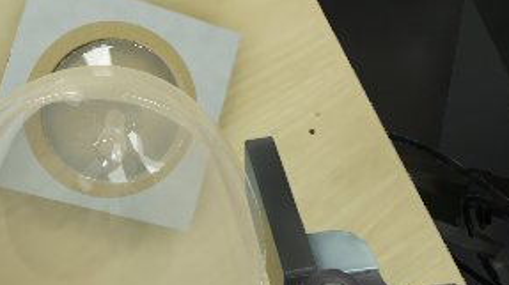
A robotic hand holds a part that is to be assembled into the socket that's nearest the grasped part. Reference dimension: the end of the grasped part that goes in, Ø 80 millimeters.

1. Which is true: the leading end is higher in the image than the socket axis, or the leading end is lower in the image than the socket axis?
lower

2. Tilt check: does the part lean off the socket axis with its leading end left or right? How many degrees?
12.5° right

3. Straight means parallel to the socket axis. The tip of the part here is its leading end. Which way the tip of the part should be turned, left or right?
It should be turned to the left.

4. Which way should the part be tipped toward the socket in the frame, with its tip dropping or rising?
dropping

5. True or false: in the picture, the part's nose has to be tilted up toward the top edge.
False
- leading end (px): (116, 112)
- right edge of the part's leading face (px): (189, 114)
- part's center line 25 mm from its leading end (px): (114, 120)
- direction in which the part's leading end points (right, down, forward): [-0.05, -0.09, 0.99]
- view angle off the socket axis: 10.7°

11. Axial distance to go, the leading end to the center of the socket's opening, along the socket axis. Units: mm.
Hard to tell from nearly end-on: roughly 3 to 40 mm. A look from the side would help.
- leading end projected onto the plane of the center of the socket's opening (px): (112, 111)
